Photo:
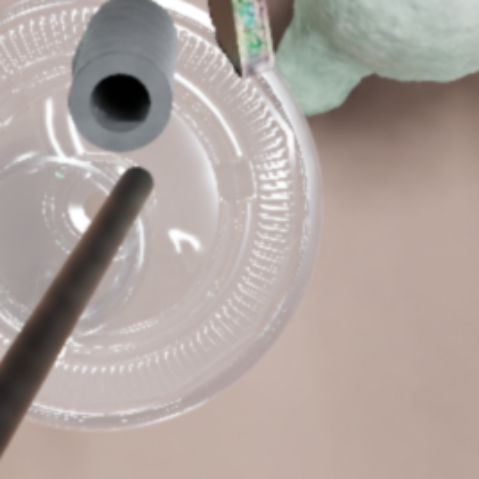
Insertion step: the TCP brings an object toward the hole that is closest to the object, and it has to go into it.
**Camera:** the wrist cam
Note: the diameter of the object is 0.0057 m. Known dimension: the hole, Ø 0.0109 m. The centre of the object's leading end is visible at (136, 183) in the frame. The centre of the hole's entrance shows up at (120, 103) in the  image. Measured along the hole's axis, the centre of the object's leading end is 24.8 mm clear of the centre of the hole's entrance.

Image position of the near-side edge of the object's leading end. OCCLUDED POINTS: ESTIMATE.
(139, 166)
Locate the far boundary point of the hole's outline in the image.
(115, 132)
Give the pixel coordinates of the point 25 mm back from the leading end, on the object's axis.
(112, 222)
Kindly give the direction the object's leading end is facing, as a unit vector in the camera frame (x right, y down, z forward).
[0.24, -0.34, 0.91]
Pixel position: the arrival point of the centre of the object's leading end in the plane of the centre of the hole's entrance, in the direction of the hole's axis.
(142, 138)
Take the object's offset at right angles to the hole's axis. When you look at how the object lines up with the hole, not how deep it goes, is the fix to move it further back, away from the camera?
No
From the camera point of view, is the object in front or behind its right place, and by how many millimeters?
Behind, 5.9 mm
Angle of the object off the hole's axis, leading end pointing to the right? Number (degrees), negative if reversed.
7
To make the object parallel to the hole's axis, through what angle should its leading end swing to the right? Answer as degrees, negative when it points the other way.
-7
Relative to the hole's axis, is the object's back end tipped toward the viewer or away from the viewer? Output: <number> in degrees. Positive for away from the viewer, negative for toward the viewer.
-4
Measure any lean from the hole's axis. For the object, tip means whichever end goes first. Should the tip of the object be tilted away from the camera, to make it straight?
No
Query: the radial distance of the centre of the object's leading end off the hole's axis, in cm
0.76 cm
